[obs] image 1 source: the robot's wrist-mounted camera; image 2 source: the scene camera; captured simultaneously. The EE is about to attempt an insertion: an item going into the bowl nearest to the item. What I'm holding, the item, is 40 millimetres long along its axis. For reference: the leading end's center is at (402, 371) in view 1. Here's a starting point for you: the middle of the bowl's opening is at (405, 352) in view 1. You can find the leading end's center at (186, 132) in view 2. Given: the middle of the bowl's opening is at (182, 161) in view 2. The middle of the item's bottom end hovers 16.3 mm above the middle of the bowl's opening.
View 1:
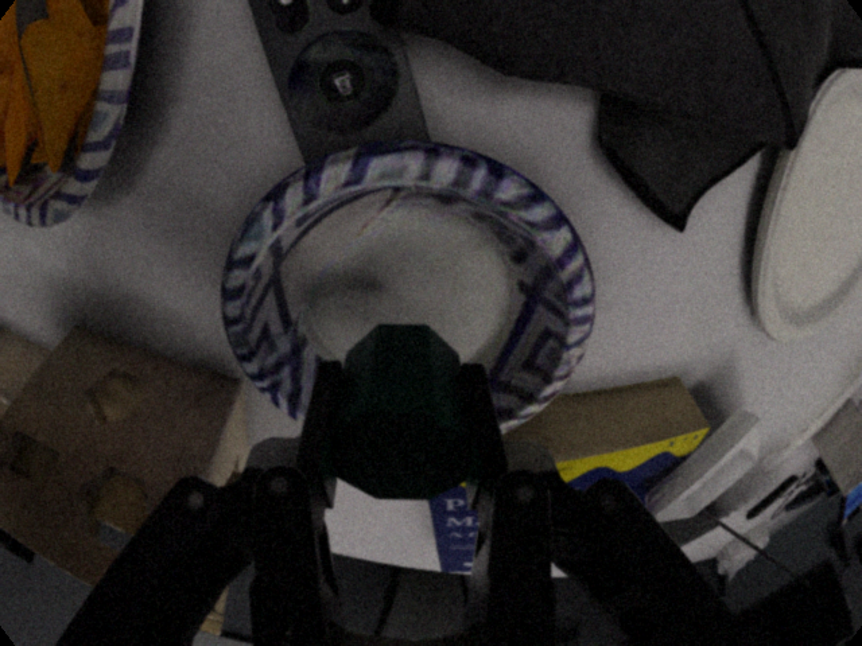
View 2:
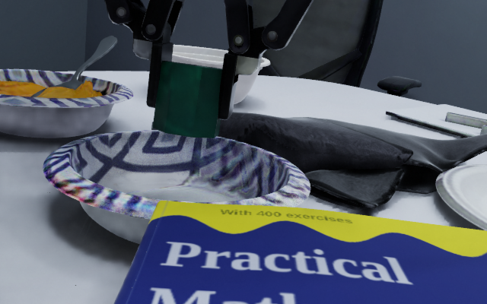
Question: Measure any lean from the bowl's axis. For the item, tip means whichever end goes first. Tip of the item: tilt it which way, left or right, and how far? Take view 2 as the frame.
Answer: 2° to the right
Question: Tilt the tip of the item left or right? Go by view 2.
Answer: Right
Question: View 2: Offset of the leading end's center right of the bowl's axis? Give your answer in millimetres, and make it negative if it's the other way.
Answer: 0.3
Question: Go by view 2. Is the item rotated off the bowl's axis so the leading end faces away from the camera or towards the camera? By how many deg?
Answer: towards, 7°
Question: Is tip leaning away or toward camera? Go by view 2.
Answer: toward
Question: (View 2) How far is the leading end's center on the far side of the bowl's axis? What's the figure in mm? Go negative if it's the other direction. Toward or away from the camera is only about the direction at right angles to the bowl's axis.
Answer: 6.0
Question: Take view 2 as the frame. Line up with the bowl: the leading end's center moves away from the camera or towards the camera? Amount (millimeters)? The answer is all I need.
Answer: towards, 6.0 mm
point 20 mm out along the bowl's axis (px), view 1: (405, 391)
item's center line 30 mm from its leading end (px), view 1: (400, 436)
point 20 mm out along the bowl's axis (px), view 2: (185, 128)
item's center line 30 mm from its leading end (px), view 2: (192, 81)
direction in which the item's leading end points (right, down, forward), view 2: [-0.15, 0.98, 0.16]
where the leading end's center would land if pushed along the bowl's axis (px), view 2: (183, 158)
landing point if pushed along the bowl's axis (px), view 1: (403, 340)
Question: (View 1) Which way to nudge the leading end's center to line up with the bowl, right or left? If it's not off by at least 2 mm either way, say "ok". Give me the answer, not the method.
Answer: ok
